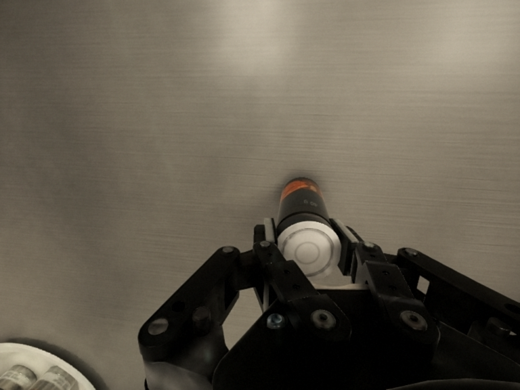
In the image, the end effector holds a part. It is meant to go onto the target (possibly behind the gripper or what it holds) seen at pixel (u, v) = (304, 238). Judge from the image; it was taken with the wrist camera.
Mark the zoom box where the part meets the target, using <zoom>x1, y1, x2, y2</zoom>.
<zoom>270, 170, 400, 300</zoom>
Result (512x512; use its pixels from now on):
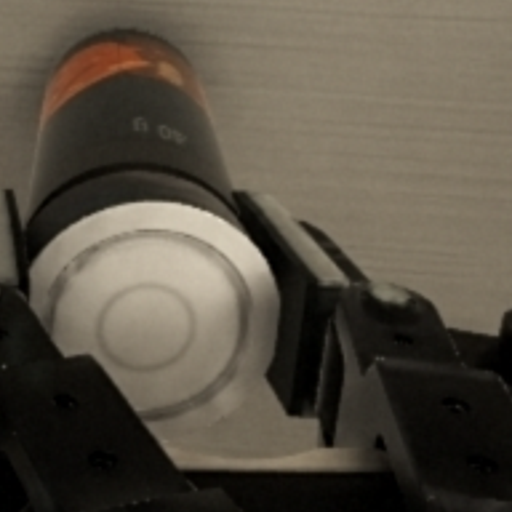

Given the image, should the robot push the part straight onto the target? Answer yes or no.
No. Tilt the part's tail end 9 degrees left and 3 degrees to the far side, pivoting on its leading end. Move the part 1 mm right and 2 mm to the far side. Then slide it straight on.

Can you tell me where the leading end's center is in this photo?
(131, 288)

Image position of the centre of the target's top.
(134, 269)

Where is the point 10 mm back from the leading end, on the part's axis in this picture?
(142, 319)

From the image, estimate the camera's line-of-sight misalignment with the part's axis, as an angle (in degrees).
30 degrees

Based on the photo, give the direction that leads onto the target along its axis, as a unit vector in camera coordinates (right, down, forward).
[0.14, -0.34, 0.93]

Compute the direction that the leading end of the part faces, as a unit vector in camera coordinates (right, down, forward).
[-0.01, -0.28, 0.96]

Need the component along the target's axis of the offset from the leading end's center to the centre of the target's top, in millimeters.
10 mm

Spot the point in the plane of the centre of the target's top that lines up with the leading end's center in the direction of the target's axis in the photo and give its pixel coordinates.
(129, 258)

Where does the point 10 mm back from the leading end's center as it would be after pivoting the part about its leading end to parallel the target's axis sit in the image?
(133, 322)
